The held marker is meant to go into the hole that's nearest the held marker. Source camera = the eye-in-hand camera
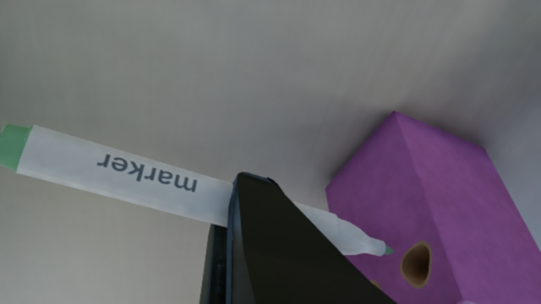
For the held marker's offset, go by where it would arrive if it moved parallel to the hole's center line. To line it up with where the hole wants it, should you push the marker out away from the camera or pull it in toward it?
Pull in
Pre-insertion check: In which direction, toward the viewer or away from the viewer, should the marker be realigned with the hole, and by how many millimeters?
Toward the viewer, 4 mm
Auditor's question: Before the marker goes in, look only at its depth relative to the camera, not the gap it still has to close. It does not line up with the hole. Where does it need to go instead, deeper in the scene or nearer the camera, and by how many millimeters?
Nearer the camera, 4 mm
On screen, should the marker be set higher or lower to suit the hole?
lower
